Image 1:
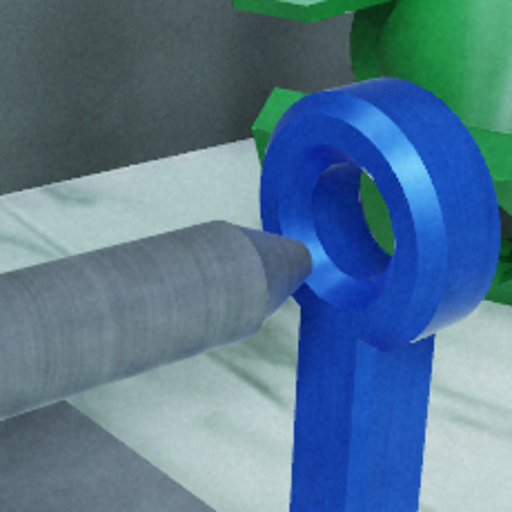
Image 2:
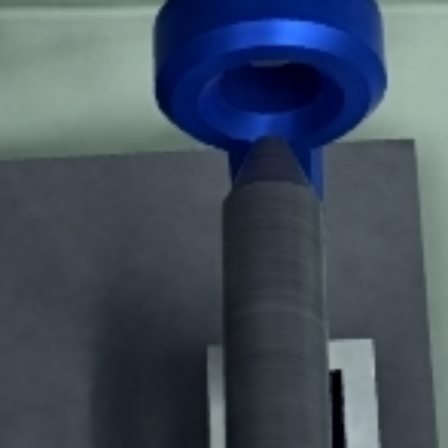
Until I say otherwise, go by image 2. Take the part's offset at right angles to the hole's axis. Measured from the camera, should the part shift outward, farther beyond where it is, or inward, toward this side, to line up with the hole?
Inward

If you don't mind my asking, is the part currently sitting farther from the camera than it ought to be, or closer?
farther

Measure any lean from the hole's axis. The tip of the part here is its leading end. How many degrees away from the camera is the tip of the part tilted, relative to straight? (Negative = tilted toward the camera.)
3°

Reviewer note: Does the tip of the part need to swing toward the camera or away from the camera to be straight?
The tip needs to swing 3° toward the camera.
